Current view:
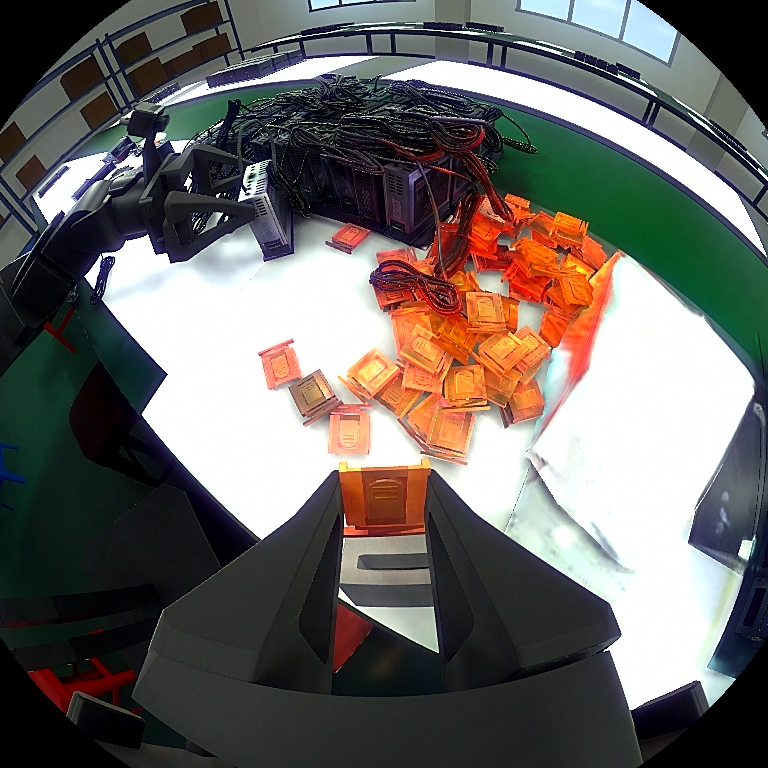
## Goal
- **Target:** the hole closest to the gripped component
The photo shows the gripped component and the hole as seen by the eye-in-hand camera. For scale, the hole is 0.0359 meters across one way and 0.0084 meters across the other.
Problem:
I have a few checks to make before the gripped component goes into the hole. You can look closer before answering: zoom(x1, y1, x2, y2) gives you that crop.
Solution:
zoom(330, 470, 500, 640)
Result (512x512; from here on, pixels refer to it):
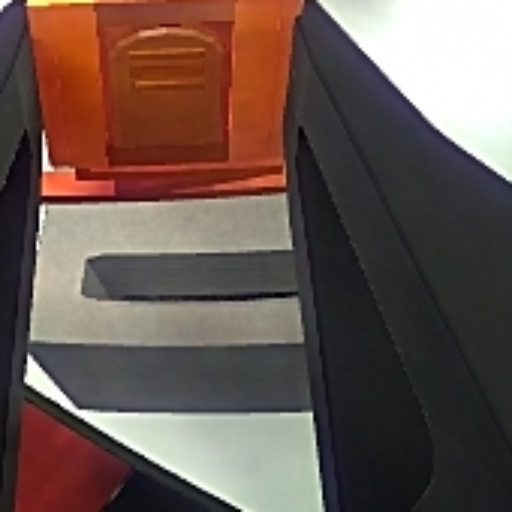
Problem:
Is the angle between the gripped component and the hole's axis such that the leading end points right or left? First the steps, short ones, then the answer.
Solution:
Leading end at (168,189)
30 mm back along its center line: (165,27)
If it were straight, that would be at (111,44)
The difference has a component of 56.5 px right
At about 9.29 px/mm, that's 56.5 / 9.29 = 6.1 mm
Its tail end leans asin(6.1 / 30) = 12° that way, so its leading end points left
Answer: Left
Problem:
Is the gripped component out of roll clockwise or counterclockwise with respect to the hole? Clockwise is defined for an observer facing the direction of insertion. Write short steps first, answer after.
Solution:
Across its leading end, its midline runs from (41,192) to (293,181)
Matched to the hole, that would run from (43,178) to (294,195)
So it's rolled about 8° counterclockwise
Answer: Counterclockwise
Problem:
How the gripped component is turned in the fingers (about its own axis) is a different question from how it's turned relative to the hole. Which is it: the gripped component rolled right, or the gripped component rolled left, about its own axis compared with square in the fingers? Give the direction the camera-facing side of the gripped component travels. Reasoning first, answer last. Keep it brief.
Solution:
Across its leading end, its midline runs from (41,192) to (293,181)
Square in the fingers, that would run from (41,188) to (294,184)
So it's rolled about 2° right
Answer: Right
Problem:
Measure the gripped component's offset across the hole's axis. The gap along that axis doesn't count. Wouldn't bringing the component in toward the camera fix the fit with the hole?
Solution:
Yes
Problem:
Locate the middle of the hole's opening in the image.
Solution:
(200,277)
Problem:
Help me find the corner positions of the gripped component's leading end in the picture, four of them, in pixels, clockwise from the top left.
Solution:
(42,179), (291,168), (295,193), (40,204)
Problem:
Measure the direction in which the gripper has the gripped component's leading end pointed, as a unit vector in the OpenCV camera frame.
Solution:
[0.01, 0.89, 0.46]
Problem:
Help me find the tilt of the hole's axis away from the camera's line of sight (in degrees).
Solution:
28°
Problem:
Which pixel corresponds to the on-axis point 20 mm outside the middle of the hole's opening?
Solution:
(173,212)
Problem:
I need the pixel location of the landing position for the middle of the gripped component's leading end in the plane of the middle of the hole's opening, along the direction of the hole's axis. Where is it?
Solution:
(200,268)
